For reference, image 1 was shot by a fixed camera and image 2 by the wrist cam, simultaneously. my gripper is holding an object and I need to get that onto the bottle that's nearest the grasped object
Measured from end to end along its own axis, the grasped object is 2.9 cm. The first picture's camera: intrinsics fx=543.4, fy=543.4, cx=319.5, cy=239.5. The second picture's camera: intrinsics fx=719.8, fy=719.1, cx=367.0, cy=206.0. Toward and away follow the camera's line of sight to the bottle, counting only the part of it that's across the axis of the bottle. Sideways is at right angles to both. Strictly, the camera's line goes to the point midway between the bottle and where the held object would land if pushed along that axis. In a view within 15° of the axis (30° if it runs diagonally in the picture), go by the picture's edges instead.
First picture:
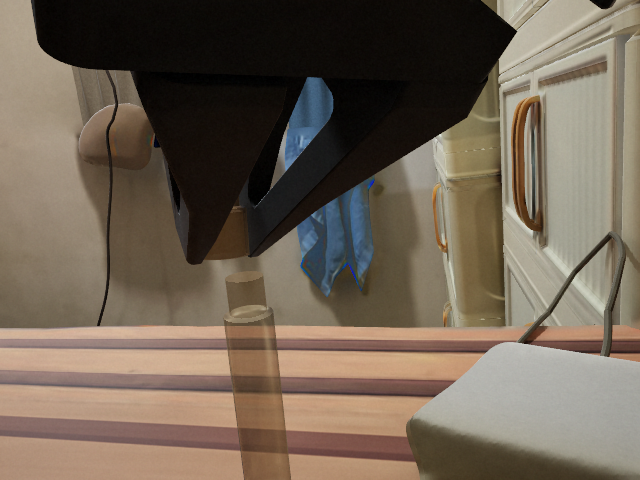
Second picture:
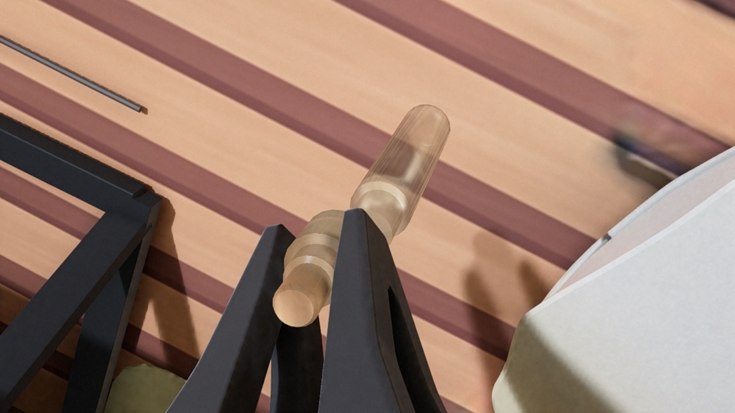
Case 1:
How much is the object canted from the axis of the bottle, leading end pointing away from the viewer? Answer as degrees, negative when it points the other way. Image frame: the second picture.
6

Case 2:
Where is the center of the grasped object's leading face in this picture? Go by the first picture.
(224, 256)

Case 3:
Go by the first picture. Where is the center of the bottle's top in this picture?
(244, 276)

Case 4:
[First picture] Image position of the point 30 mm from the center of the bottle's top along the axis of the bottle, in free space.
(230, 167)

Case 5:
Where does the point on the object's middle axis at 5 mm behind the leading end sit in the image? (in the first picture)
(222, 237)

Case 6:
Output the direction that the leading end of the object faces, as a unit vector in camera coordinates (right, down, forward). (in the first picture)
[0.06, 0.99, 0.12]

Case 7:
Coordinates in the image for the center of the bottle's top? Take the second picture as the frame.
(367, 232)

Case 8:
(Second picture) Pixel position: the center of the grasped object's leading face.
(337, 242)

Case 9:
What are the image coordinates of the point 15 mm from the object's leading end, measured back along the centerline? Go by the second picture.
(316, 273)

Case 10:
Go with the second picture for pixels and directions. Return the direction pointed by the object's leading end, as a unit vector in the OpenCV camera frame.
[0.21, -0.33, 0.92]

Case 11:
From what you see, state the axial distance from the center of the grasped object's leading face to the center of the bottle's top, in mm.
6

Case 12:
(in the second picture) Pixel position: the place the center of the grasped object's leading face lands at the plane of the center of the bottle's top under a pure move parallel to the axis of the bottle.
(346, 227)

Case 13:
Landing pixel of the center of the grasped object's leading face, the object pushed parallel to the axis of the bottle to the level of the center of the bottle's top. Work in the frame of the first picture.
(226, 278)

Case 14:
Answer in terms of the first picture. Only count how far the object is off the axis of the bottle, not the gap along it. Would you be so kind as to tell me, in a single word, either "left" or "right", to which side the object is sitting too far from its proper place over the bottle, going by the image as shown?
left

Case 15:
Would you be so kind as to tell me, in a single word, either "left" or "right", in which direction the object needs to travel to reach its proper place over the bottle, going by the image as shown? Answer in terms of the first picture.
right

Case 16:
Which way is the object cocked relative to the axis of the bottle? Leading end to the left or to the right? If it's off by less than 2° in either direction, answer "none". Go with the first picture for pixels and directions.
Left

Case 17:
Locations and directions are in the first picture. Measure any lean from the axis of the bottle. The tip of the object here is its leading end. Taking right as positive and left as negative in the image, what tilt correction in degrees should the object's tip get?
3°
